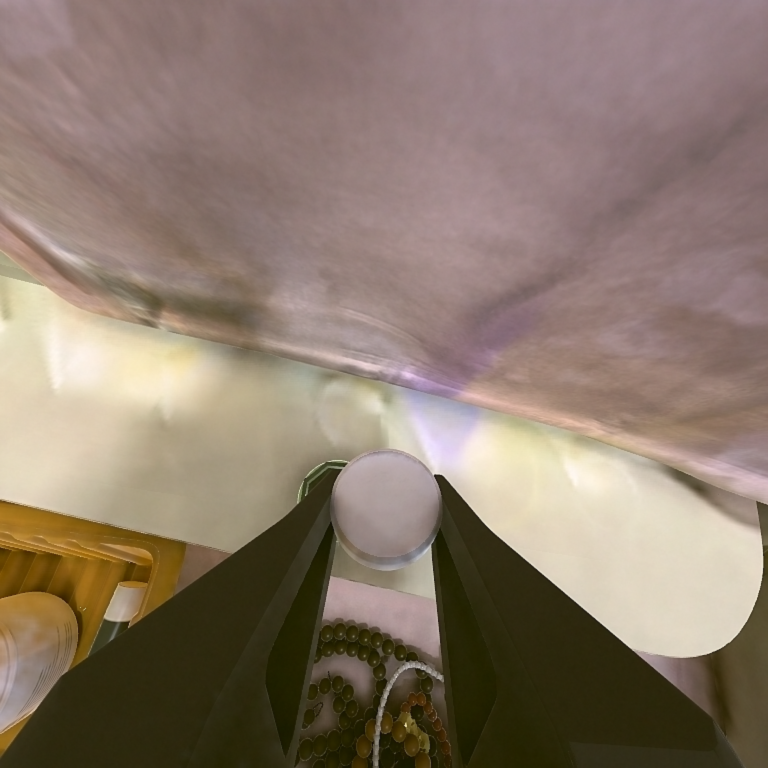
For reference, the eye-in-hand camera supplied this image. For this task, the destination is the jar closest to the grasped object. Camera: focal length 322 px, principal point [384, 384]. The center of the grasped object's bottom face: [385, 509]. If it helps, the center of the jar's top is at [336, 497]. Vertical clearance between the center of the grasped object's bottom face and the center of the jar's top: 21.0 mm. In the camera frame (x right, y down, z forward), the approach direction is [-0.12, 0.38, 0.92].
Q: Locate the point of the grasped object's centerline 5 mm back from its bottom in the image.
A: [386, 503]
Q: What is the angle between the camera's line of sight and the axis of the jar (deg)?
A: 3.2
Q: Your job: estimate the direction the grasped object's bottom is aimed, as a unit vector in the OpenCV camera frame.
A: [-0.03, 0.63, 0.78]
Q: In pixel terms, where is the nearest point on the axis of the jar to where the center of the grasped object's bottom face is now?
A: [335, 493]
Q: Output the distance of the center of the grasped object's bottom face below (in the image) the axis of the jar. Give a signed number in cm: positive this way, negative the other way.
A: +0.43
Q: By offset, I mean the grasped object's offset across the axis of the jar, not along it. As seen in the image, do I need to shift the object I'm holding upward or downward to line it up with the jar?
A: upward
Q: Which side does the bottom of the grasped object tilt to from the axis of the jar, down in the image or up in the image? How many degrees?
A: 16.5° down
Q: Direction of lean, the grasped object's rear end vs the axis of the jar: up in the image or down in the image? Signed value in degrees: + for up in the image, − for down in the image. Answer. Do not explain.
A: +16.5
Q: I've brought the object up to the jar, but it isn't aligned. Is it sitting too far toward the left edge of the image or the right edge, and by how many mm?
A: The right edge, 15.0 mm
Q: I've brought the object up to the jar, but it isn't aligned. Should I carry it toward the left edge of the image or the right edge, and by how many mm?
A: The left edge, 15.0 mm
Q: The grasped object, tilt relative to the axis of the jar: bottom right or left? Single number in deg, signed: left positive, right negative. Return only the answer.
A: -5.3
